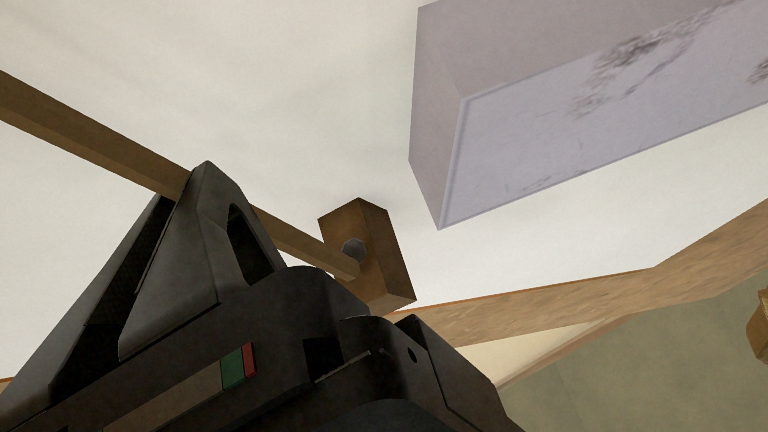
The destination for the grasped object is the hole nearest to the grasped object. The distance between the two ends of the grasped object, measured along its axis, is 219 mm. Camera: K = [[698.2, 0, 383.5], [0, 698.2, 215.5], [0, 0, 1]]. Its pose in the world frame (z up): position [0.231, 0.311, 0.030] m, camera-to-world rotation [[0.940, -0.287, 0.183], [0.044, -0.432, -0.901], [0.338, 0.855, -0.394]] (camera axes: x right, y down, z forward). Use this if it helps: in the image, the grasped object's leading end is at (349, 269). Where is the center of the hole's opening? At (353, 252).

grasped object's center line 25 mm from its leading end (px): (315, 252)
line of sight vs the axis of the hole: 32°
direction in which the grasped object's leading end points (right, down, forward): [0.42, 0.30, 0.86]
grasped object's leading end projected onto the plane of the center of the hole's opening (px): (357, 272)

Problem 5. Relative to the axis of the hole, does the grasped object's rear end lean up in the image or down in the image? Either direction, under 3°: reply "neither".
up

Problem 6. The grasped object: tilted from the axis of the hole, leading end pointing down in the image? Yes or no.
yes

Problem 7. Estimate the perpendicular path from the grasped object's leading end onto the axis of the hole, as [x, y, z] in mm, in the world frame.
[0.9, 0.6, -7.8]

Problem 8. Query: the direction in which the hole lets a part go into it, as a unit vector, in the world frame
[0.54, -0.84, 0.00]

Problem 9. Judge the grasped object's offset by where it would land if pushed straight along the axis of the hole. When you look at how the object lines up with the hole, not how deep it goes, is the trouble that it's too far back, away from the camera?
No

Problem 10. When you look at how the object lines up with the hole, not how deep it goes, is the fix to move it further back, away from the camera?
Yes

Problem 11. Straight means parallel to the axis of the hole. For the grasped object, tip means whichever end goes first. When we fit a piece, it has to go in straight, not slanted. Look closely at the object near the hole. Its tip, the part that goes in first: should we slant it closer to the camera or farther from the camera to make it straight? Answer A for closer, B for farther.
A
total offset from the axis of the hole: 7.8 mm
